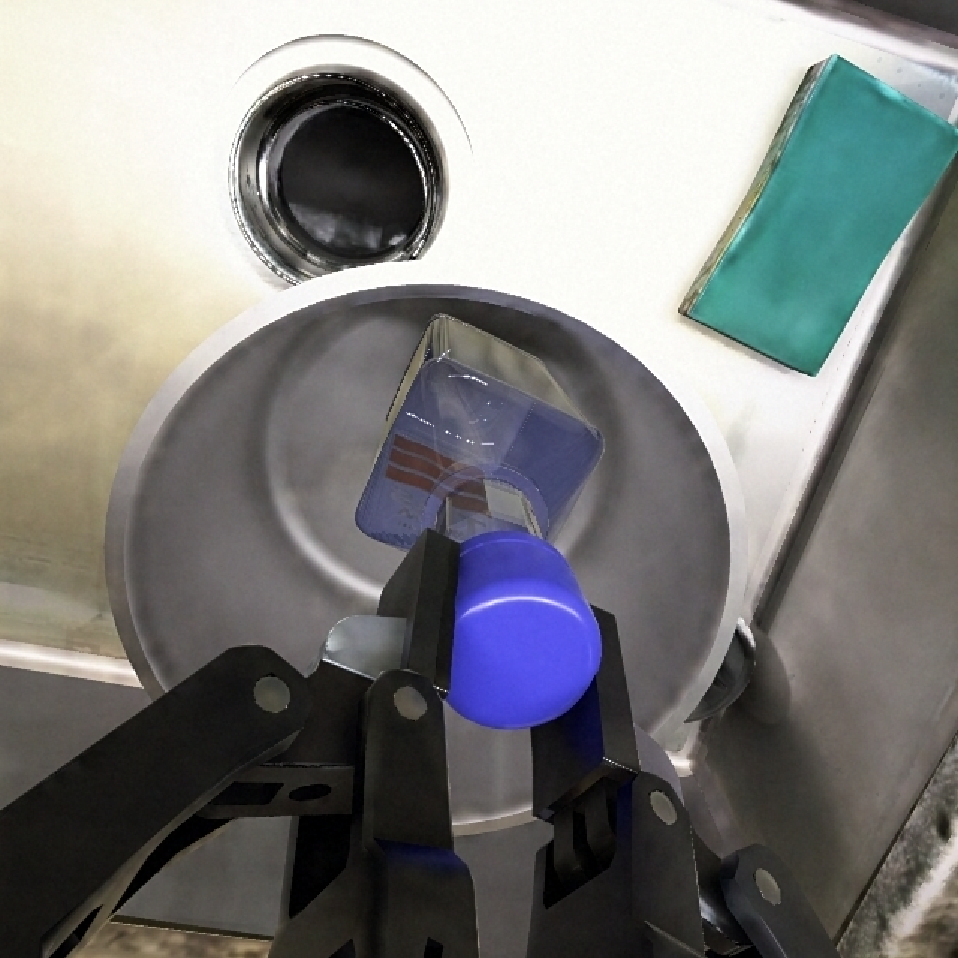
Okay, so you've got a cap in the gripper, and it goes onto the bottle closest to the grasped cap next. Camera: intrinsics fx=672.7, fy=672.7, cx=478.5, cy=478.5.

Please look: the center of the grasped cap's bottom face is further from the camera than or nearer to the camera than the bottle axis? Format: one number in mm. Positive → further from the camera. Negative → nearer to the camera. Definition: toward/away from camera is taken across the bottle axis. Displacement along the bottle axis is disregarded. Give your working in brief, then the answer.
Leading end at (501, 601), bottle at (490, 564)
Gap along the axis ≈ 11.8 mm
Pushed straight on, it lands at (496, 574)
Its miss has a component of 10.9 px further from the camera
Scale that way ≈ 4.04 px/mm
Offset = 10.9 / 4.04 = 2.7 mm
Final answer: 2.7
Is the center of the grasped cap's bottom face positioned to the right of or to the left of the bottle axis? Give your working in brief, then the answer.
Leading end at (501, 601), bottle at (490, 564)
Gap along the axis ≈ 11.8 mm
Pushed straight on, it lands at (496, 574)
Its miss has a component of 4.5 px to the right
Scale that way ≈ 4.51 px/mm
Offset = 4.5 / 4.51 = 1.0 mm
Final answer: right
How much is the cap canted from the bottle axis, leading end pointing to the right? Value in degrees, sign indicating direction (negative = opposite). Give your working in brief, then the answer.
Leading end at (501, 601)
20 mm back along its center line: (517, 657)
If it were straight, that would be at (510, 658)
The difference has a component of 7.3 px to the right
At about 5.63 px/mm, that's 7.3 / 5.63 = 1.3 mm
Its back end leans asin(1.3 / 20) = 4° that way, so its leading end points to the left
Final answer: -4
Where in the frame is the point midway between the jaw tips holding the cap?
(501, 597)
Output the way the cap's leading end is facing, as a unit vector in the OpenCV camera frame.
[-0.11, -0.32, 0.94]
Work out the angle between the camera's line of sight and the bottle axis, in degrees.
27 degrees
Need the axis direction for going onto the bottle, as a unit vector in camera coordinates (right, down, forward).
[-0.05, -0.33, 0.94]
